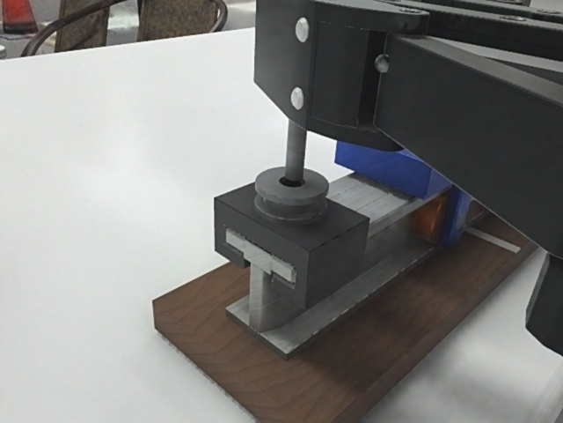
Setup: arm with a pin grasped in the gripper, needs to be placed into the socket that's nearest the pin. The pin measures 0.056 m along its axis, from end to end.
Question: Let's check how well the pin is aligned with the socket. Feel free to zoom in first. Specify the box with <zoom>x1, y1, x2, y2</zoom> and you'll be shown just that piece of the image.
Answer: <zoom>250, 120, 350, 220</zoom>
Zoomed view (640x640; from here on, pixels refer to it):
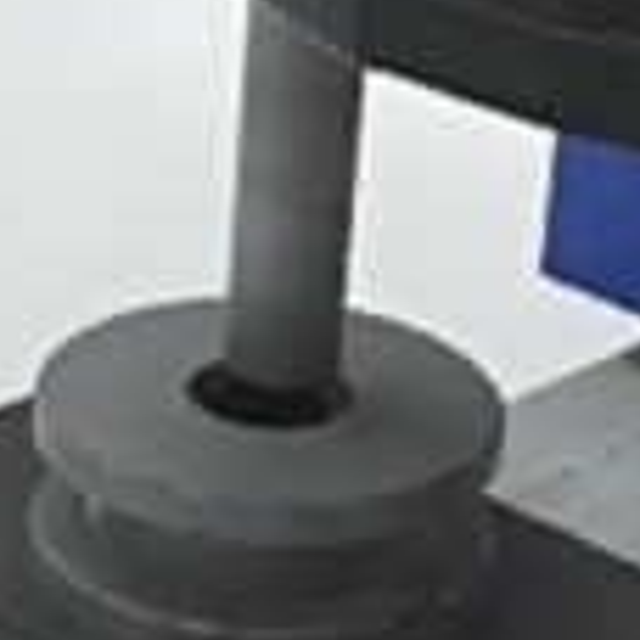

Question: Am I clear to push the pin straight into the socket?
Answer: Yes. It's lined up and straight, so push it straight in.

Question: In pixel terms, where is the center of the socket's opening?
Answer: (270, 392)

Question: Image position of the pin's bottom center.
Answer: (280, 376)

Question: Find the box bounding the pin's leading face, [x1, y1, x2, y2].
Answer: [220, 350, 339, 402]

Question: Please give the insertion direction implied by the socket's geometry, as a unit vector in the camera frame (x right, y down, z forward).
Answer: [-0.05, 0.87, 0.49]

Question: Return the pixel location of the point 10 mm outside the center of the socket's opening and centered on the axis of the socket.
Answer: (283, 209)

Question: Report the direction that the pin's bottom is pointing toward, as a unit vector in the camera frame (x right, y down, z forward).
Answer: [-0.06, 0.87, 0.49]

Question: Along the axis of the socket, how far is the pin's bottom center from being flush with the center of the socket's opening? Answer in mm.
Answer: 1.0 mm

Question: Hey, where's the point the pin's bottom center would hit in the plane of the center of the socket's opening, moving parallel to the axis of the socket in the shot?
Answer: (278, 395)

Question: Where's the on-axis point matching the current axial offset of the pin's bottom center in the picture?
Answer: (272, 373)

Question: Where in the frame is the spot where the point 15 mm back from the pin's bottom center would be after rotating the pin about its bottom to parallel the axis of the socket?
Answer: (300, 95)
